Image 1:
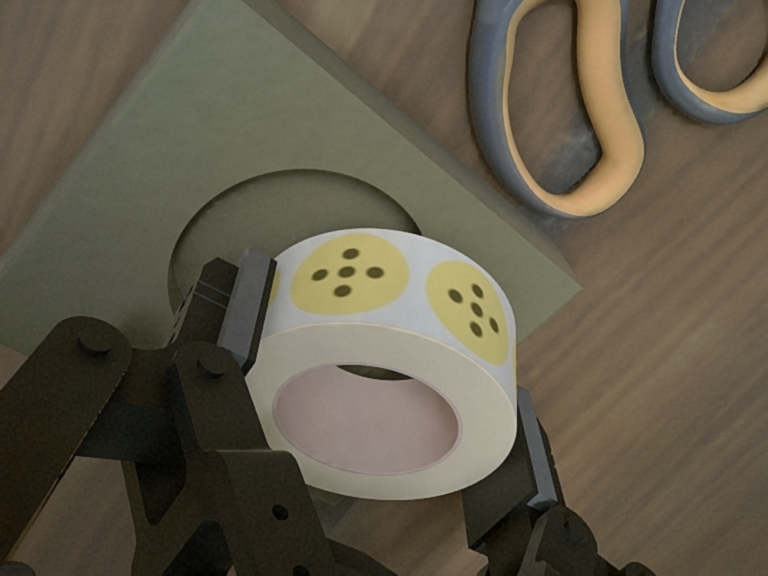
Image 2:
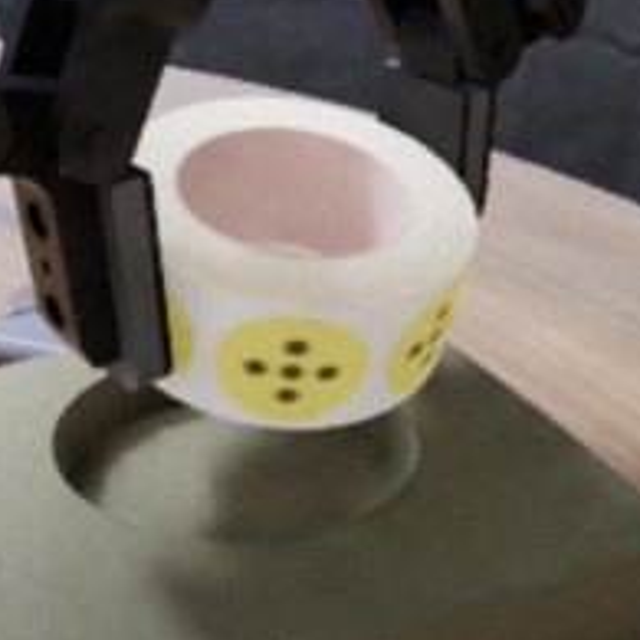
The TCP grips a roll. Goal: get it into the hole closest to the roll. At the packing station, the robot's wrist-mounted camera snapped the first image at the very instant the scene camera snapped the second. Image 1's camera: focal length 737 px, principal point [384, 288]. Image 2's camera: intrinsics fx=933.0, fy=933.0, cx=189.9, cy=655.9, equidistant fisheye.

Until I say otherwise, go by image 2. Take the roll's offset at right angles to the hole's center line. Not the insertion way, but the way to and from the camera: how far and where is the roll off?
16.3 mm too far from the camera
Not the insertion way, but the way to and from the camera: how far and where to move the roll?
16.3 mm closer to the camera
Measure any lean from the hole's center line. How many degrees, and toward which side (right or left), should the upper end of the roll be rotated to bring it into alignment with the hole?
5° to the left
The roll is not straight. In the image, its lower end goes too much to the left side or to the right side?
left
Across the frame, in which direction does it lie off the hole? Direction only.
right
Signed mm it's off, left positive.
-7.1 mm
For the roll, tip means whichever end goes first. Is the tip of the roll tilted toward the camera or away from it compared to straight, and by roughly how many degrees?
Away from the camera, 18°
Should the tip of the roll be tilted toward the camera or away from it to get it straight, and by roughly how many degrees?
Toward the camera, 18°
